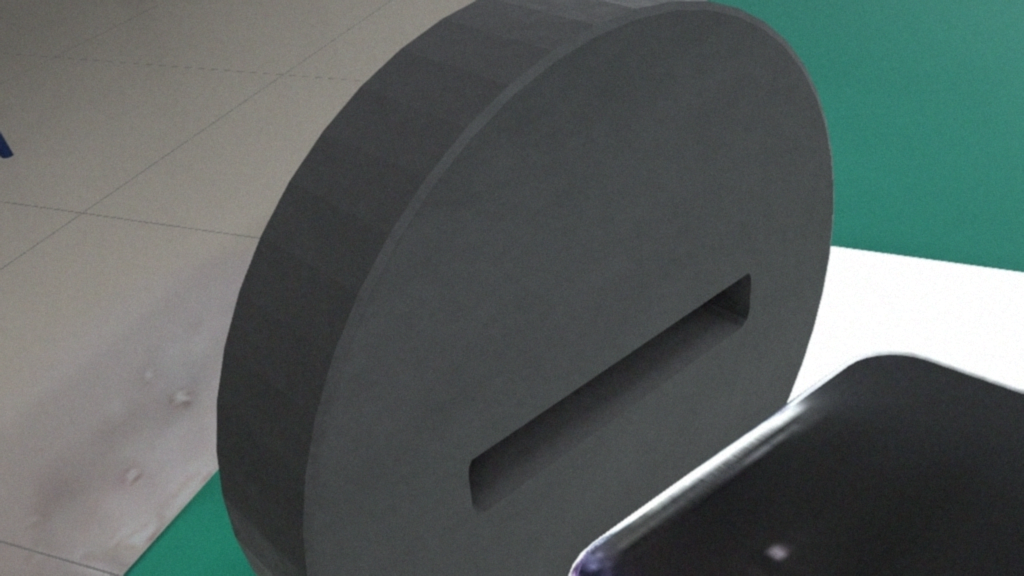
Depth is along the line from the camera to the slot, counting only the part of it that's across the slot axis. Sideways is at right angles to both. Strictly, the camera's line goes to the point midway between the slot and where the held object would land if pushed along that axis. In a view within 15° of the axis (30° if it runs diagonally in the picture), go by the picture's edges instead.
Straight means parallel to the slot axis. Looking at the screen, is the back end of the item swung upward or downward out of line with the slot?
upward

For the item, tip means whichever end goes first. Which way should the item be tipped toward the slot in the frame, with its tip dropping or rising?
rising

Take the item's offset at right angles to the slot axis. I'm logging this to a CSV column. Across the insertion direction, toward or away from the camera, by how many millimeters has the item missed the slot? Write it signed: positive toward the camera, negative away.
18

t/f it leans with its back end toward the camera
true

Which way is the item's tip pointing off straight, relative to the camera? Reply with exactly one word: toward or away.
away

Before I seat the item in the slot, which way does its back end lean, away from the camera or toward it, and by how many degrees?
Toward the camera, by 8 degrees.
